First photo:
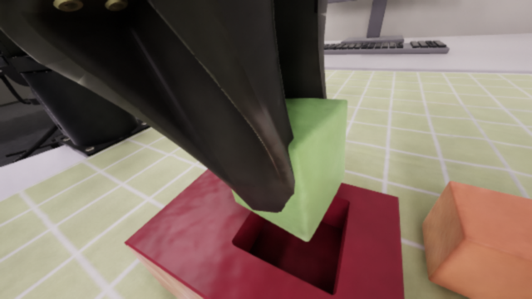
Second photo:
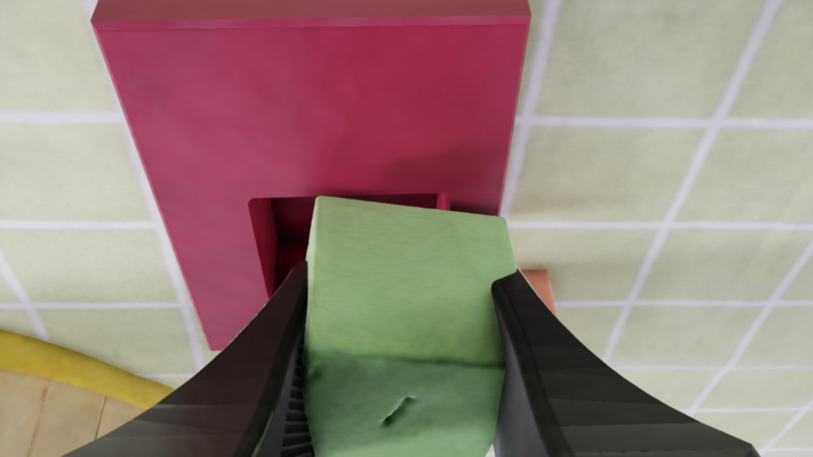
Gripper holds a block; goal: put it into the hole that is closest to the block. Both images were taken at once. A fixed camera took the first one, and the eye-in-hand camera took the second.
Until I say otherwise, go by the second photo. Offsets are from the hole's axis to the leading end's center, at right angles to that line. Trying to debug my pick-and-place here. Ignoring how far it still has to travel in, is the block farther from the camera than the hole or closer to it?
Closer
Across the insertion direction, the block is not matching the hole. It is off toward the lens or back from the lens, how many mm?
Toward the lens, 5.5 mm.
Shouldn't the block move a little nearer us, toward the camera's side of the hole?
No
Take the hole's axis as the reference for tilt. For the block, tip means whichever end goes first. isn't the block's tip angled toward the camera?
no
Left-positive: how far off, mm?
-8.6 mm
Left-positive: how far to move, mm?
8.6 mm
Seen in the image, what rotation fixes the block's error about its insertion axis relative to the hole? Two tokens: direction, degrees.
anticlockwise 11
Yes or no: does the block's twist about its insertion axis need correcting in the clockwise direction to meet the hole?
No
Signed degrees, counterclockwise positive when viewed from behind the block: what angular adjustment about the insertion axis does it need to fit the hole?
+11
